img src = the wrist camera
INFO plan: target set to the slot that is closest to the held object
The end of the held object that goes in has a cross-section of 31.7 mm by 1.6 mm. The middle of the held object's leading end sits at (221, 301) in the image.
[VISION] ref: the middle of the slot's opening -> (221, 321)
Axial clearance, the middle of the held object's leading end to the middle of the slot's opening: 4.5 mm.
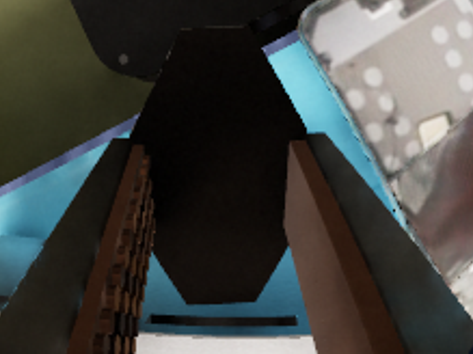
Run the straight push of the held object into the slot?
No. Swing the held object's back end 21.1 deg away from the camera, pivoting on its leading end. Turn it 8.6 deg clockwise, as seen from its back end. Shift the held object 1.9 mm towards the camera. Then slide it straight in.

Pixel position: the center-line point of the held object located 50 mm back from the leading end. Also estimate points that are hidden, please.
(217, 102)

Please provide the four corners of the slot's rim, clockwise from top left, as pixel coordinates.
(150, 313), (296, 315), (297, 325), (144, 323)

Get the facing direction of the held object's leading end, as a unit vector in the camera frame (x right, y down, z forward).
[0.05, 0.96, 0.28]

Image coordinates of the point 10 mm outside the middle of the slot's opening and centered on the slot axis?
(220, 283)

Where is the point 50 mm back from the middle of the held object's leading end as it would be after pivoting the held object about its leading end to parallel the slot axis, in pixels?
(214, 90)

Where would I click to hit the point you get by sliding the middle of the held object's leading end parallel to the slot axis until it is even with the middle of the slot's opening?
(221, 318)
